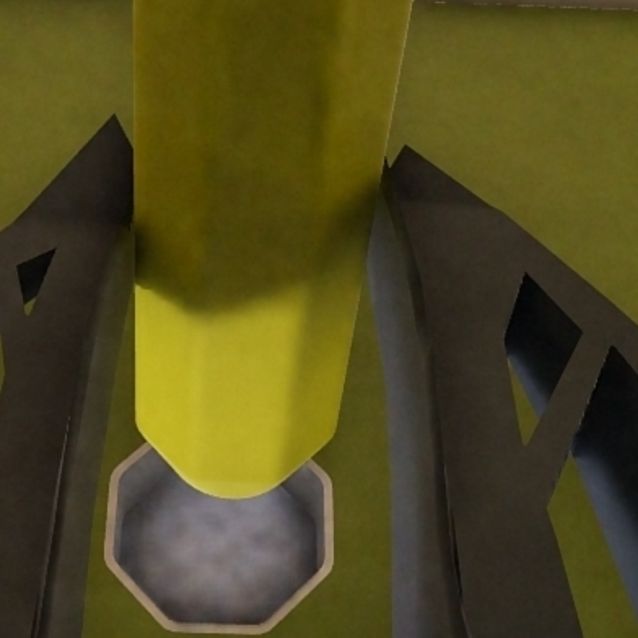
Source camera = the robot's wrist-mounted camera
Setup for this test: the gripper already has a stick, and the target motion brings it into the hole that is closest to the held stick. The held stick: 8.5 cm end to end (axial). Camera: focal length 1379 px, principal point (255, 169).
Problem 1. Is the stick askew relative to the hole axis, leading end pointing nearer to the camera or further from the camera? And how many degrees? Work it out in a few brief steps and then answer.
If it were straight, the stick would be seen about 25° from end-on
It's seen about 33° from end-on
Its tail end leans 33 - 25 = 8° further from the camera, so its leading end points nearer to the camera
Final answer: 8° nearer

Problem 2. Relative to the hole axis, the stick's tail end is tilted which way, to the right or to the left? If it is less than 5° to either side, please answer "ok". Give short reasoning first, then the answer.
Leading end at (232, 440)
30 mm back along its center line: (251, 221)
If it were straight, that would be at (243, 265)
The difference has a component of 6.5 px to the right
At about 13.35 px/mm, that's 6.5 / 13.35 = 0.5 mm
Its tail end leans asin(0.5 / 30) = 1° that way, so its leading end points to the left
Final answer: ok

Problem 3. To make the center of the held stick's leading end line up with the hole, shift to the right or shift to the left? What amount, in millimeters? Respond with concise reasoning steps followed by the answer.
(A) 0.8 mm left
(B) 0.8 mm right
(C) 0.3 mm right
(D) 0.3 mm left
Leading end at (232, 440), hole at (220, 519)
Gap along the axis ≈ 19.5 mm
Pushed straight in, it lands at (227, 522)
Its miss has a component of 7.9 px to the right
Scale that way ≈ 9.71 px/mm
Offset = 7.9 / 9.71 = 0.8 mm
Final answer: A

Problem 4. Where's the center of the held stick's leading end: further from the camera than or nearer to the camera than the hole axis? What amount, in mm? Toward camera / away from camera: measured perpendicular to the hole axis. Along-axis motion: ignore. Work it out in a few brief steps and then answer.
Leading end at (232, 440), hole at (220, 519)
Gap along the axis ≈ 19.5 mm
Pushed straight in, it lands at (227, 522)
Its miss has a component of 2.2 px nearer to the camera
Scale that way ≈ 9.3 px/mm
Offset = 2.2 / 9.3 = 0.2 mm
Final answer: 0.2 mm nearer

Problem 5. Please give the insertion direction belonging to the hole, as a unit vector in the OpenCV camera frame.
[-0.04, 0.59, 0.81]

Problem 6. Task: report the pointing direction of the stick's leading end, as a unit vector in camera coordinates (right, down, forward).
[-0.06, 0.69, 0.72]

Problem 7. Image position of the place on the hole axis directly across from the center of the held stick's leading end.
(224, 437)
